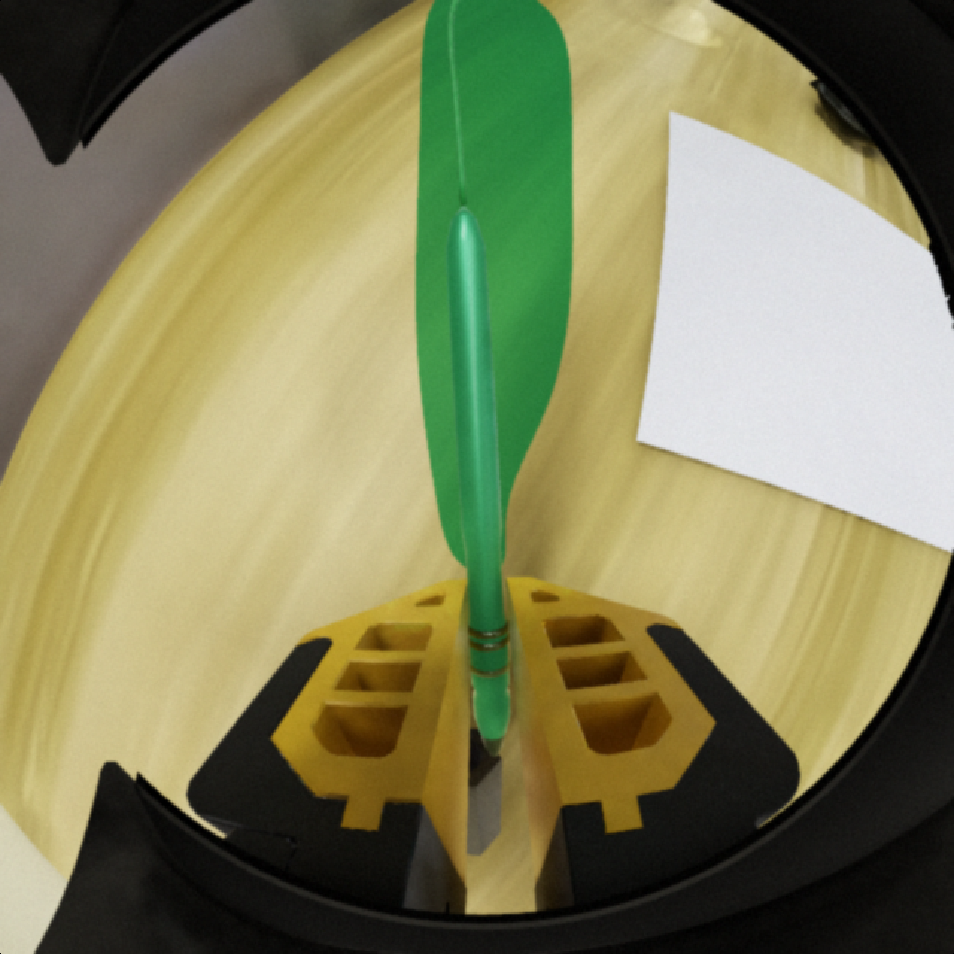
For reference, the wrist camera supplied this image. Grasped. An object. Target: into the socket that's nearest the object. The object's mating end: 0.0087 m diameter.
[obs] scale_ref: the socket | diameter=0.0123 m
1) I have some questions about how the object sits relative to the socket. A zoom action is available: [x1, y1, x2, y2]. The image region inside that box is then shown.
[410, 660, 600, 850]
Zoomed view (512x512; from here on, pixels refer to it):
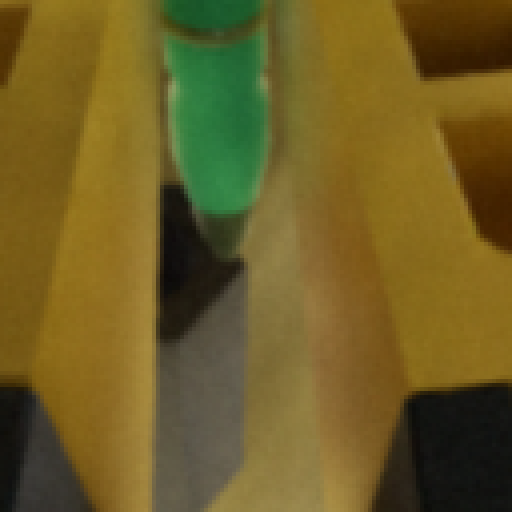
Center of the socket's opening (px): [132, 256]
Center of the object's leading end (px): [227, 255]
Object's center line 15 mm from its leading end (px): [220, 143]
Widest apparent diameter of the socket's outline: 125 px
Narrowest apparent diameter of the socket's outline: 98 px
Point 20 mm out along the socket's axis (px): [120, 132]
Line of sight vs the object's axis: 44 deg
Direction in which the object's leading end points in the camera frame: [0.06, 0.98, 0.21]
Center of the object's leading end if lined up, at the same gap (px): [130, 238]
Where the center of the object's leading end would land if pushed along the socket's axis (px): [227, 273]
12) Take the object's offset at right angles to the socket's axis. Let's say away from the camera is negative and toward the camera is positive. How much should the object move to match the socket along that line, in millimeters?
-3 mm
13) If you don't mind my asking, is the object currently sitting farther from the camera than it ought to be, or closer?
closer
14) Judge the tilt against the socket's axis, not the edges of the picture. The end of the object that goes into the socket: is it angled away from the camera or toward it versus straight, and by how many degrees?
Toward the camera, 10°
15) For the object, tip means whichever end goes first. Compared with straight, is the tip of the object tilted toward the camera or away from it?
The tip is tilted 10° toward the camera.
